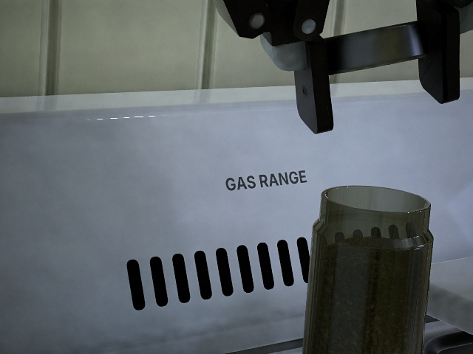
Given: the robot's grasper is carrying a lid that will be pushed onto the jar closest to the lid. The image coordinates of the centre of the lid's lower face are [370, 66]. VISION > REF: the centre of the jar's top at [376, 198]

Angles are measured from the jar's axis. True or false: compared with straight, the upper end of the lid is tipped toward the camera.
False
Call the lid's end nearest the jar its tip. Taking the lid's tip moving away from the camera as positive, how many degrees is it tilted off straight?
-6°
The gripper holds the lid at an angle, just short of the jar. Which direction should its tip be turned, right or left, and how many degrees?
Left, 16 degrees
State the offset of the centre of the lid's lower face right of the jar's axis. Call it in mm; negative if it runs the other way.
-7.0
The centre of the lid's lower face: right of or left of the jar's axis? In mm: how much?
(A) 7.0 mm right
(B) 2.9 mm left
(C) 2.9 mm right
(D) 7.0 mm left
D
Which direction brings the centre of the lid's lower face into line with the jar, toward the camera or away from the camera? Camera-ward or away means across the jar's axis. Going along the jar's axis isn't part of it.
toward
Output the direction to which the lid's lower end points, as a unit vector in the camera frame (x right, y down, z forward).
[0.19, 0.98, 0.09]
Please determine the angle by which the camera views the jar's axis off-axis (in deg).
77 degrees
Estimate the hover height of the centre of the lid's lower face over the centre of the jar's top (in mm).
45.9 mm
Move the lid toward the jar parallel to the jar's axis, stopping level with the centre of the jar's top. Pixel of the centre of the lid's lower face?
[358, 185]
